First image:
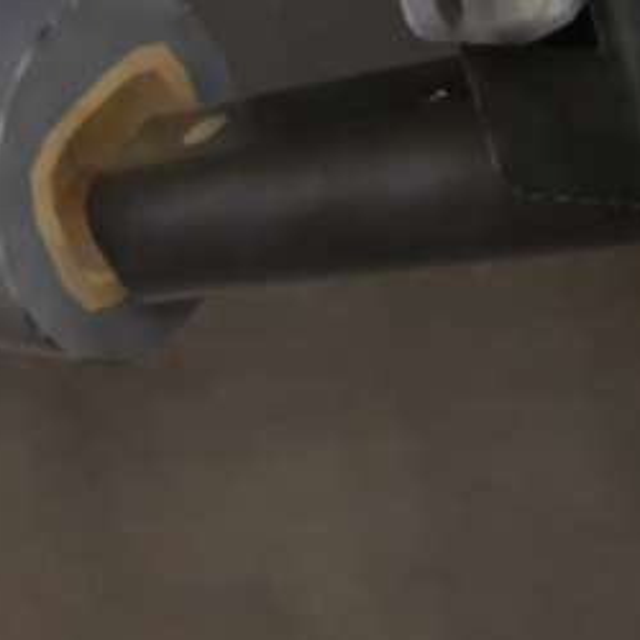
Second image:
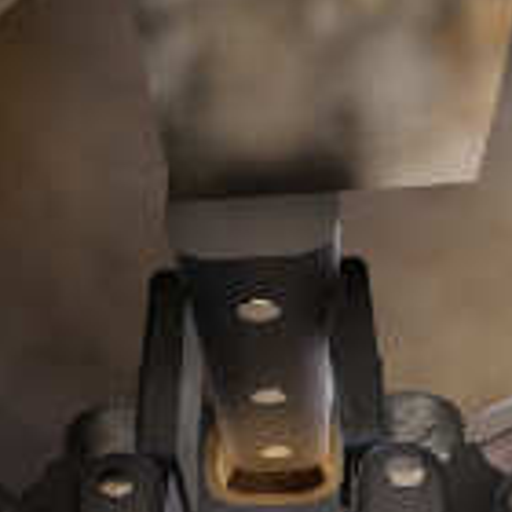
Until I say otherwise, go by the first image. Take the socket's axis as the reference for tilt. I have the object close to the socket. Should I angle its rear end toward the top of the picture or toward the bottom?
Bottom
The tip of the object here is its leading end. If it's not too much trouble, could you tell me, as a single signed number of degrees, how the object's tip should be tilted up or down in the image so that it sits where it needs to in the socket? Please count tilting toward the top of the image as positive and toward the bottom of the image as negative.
+11°
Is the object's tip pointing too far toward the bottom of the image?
Yes
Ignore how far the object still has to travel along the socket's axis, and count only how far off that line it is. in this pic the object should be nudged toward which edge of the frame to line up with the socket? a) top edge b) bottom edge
a
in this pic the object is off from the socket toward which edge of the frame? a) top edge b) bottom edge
b
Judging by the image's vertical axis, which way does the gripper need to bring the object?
Up
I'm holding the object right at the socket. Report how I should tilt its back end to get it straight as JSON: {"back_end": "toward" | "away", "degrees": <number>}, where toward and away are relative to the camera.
{"back_end": "away", "degrees": 9}
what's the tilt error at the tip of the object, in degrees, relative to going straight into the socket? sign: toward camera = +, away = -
-9°
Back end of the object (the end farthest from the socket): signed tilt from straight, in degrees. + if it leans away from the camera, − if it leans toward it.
-9°
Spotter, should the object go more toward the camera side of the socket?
Yes
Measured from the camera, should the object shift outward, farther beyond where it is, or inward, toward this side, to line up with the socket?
Inward
